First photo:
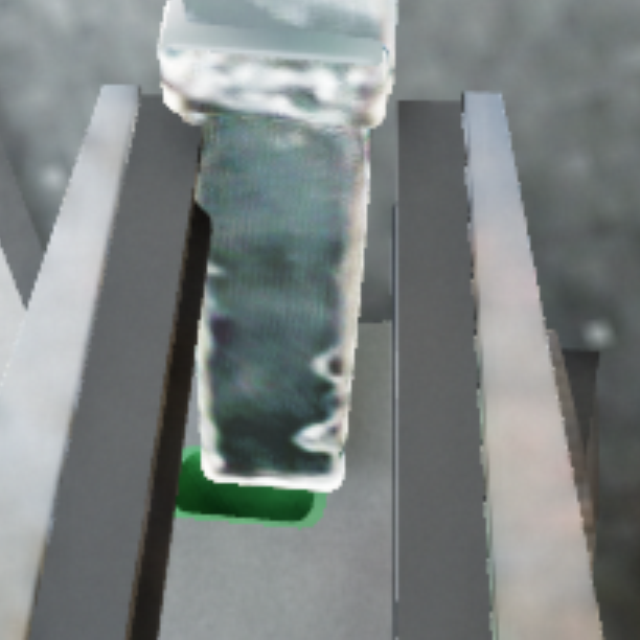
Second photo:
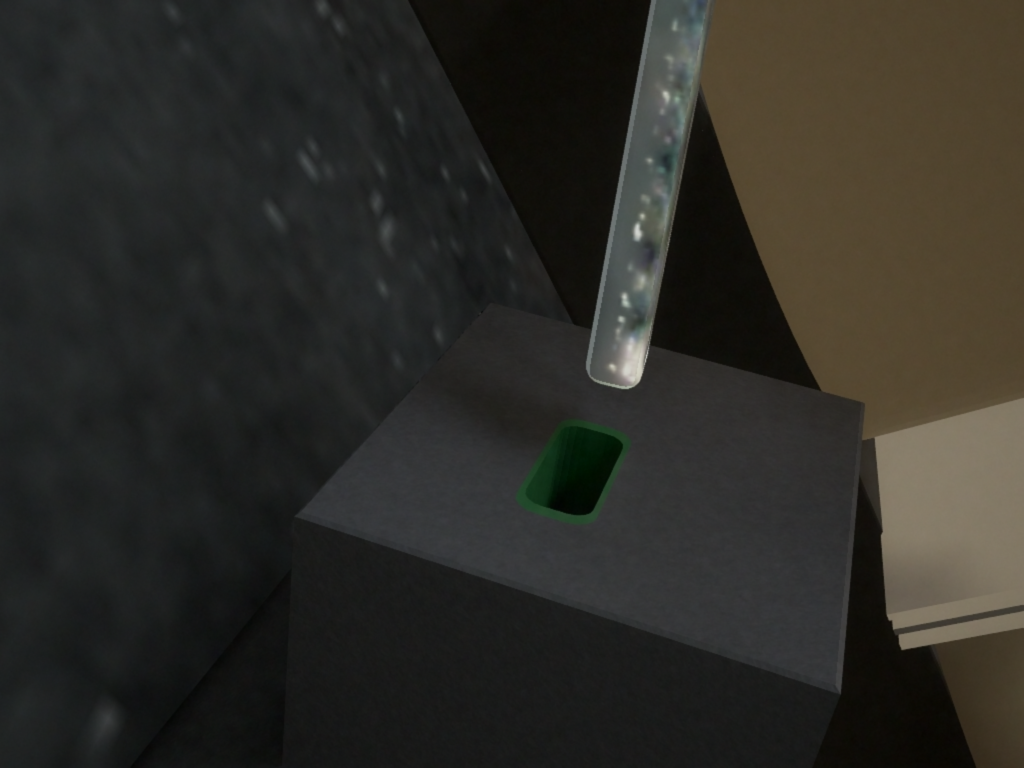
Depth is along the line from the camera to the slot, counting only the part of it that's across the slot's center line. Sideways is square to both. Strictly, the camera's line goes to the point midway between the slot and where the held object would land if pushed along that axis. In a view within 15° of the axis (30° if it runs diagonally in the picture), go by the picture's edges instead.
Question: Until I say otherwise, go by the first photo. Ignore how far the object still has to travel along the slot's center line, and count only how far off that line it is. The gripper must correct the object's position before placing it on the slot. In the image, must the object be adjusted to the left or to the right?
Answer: To the left
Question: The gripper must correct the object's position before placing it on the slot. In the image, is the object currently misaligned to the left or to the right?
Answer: To the right
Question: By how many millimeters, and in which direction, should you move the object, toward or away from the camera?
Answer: 6.9 mm away from the camera
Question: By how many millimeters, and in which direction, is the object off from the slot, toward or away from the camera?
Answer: 6.9 mm toward the camera
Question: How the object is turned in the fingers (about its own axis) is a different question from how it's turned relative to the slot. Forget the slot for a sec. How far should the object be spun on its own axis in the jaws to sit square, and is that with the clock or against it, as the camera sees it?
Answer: 3 degrees against the clock
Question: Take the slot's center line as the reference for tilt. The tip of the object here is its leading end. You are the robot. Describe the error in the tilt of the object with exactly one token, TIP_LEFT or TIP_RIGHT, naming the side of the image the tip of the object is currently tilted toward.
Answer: TIP_LEFT
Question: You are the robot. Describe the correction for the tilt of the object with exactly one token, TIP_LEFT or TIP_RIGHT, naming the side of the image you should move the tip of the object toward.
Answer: TIP_RIGHT
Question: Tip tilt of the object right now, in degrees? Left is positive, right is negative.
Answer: +13°
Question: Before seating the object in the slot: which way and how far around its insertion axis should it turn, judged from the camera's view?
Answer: clockwise 6°
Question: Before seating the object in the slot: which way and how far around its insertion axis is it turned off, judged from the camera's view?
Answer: counterclockwise 6°
